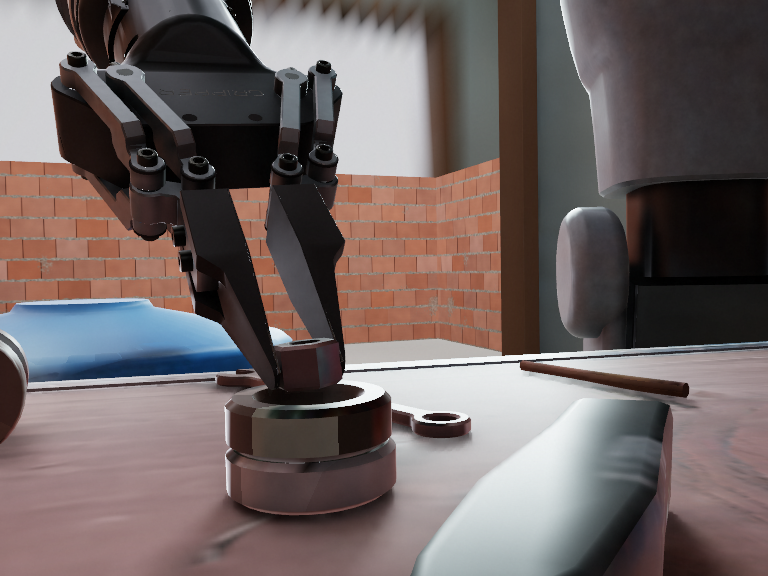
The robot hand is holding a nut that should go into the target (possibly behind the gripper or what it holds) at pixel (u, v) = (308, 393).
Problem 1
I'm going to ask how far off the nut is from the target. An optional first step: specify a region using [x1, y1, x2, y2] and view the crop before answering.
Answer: [210, 280, 420, 490]
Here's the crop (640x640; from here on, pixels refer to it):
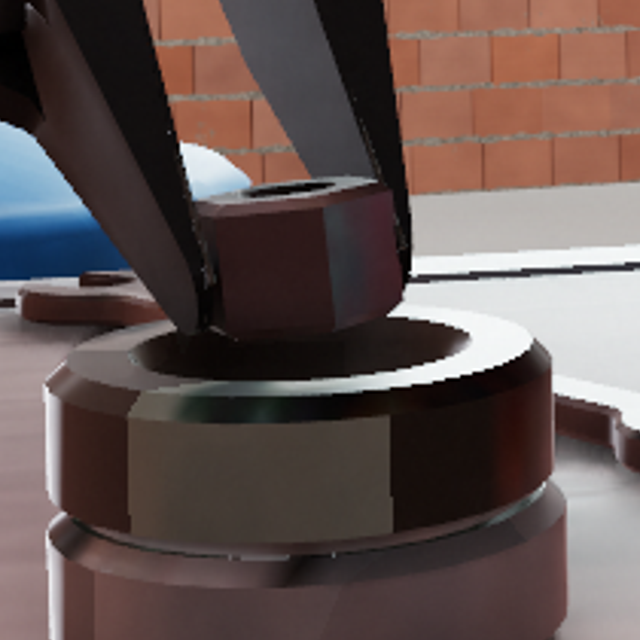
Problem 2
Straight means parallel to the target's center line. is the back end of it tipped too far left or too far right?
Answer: left
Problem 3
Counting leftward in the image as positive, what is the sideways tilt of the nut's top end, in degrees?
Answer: 5°
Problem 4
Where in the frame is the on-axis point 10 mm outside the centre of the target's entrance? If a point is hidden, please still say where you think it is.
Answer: (298, 214)
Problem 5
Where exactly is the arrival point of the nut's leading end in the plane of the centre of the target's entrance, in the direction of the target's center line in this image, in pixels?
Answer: (302, 346)
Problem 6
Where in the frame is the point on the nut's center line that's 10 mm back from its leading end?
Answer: (287, 189)
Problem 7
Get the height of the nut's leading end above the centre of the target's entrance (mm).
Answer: 1.9 mm
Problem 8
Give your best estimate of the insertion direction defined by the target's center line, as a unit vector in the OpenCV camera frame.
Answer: [0.02, 1.00, 0.03]
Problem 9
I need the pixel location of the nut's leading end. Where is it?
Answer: (301, 320)
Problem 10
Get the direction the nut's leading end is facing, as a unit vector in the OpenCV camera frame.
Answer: [0.11, 0.99, 0.03]
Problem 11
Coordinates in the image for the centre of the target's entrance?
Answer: (301, 346)
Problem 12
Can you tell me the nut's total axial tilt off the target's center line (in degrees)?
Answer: 5°
